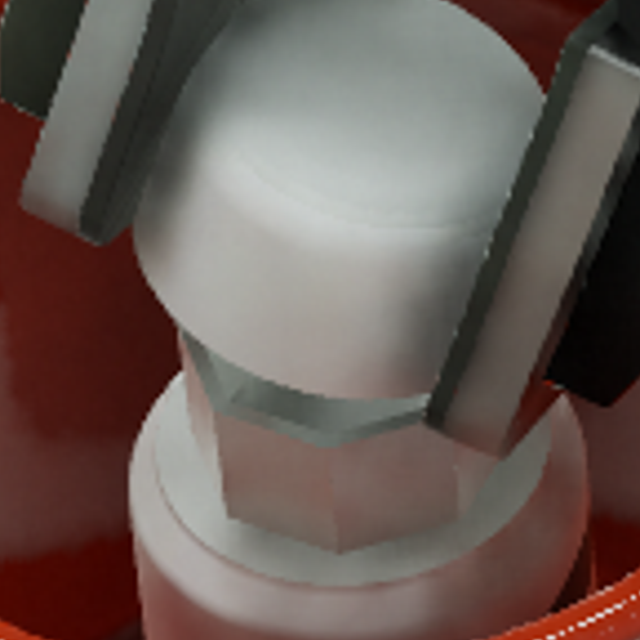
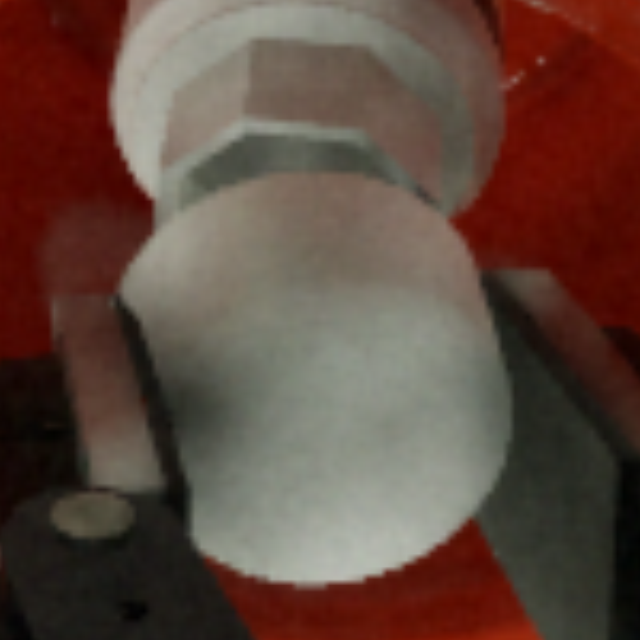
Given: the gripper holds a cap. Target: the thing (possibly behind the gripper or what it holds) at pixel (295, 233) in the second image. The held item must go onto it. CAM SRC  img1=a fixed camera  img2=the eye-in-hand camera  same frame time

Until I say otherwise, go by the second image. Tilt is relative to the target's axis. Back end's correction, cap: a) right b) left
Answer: b
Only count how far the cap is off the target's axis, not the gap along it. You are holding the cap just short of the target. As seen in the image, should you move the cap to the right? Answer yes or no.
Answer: No
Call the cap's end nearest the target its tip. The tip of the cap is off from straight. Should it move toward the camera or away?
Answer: toward
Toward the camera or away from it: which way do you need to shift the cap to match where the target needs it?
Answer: Toward
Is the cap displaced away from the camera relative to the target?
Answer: Yes
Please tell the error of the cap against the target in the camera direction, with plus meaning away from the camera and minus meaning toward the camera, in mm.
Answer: +1.4 mm
